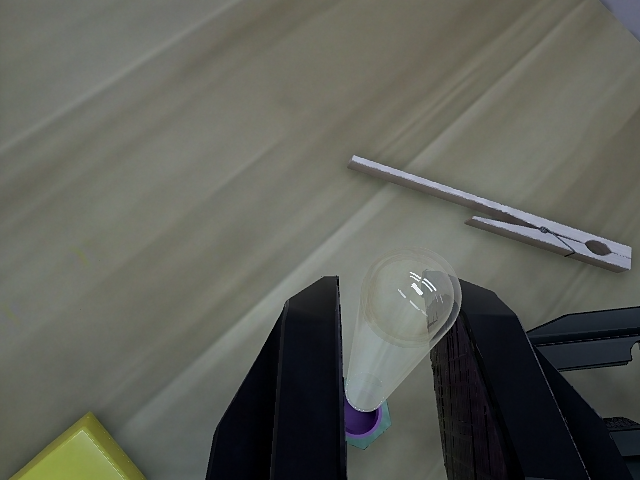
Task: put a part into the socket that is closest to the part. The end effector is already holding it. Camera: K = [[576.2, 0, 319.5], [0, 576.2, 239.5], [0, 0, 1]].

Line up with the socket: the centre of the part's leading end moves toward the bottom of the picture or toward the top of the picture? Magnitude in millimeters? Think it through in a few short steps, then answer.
Leading end at (365, 391), socket at (356, 411)
Gap along the axis ≈ 3.2 mm
Pushed straight in, it lands at (365, 391)
Its miss has a component of 20.5 px toward the top of the picture
Scale that way ≈ 2.77 px/mm
Offset = 20.5 / 2.77 = 7.4 mm
Answer: 7.4 mm down
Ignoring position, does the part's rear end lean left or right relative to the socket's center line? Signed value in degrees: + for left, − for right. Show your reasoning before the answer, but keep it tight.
Leading end at (365, 391)
50 mm back along its center line: (372, 375)
If it were straight, that would be at (367, 385)
The difference has a component of 5.9 px right
At about 3.48 px/mm, that's 5.9 / 3.48 = 1.7 mm
Its rear end leans asin(1.7 / 50) = 2° that way, so its leading end points left
Answer: -2
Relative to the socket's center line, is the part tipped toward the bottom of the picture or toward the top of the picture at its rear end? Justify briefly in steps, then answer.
Leading end at (365, 391)
50 mm back along its center line: (372, 375)
If it were straight, that would be at (367, 385)
The difference has a component of 10.5 px toward the top of the picture
At about 3.57 px/mm, that's 10.5 / 3.57 = 2.9 mm
Its rear end leans asin(2.9 / 50) = 3° that way, so its leading end points toward the bottom of the picture
Answer: up
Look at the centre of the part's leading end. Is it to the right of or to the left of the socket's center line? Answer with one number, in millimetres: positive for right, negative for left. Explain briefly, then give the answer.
Leading end at (365, 391), socket at (356, 411)
Gap along the axis ≈ 3.2 mm
Pushed straight in, it lands at (365, 391)
Its miss has a component of 8.8 px right
Scale that way ≈ 2.68 px/mm
Offset = 8.8 / 2.68 = 3.3 mm
Answer: 3.3
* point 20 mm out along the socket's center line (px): (356, 412)
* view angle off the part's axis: 6°
